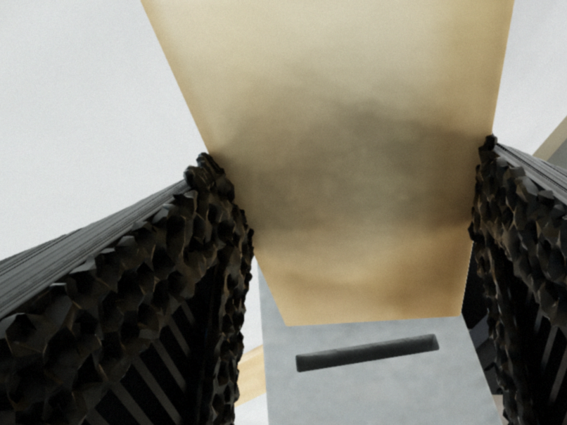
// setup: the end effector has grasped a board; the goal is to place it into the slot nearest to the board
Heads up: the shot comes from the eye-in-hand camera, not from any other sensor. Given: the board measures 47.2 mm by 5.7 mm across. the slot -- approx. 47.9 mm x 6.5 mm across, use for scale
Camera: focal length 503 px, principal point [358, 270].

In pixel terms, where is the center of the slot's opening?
[367, 352]

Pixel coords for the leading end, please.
[371, 313]

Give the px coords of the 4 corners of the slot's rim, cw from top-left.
[295, 355], [434, 333], [440, 349], [297, 372]

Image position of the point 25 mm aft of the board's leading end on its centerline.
[364, 261]

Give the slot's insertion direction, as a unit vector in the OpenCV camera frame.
[0.00, 0.62, 0.78]

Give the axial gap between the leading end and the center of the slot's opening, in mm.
34

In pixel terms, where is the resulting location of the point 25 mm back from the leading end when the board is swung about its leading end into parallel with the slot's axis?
[374, 253]

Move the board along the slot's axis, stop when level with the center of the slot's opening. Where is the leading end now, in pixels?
[369, 371]

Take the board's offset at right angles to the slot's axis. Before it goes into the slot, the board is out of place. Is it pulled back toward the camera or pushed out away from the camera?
Pulled back

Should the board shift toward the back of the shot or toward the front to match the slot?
Toward the back

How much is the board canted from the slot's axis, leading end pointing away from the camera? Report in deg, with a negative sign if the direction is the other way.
5

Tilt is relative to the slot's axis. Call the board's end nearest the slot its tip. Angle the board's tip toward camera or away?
toward

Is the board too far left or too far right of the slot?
right

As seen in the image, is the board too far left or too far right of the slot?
Too far right

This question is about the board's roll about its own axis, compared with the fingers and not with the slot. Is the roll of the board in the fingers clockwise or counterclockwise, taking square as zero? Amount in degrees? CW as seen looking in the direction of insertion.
0°

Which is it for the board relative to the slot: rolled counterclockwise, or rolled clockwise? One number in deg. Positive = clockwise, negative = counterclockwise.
9
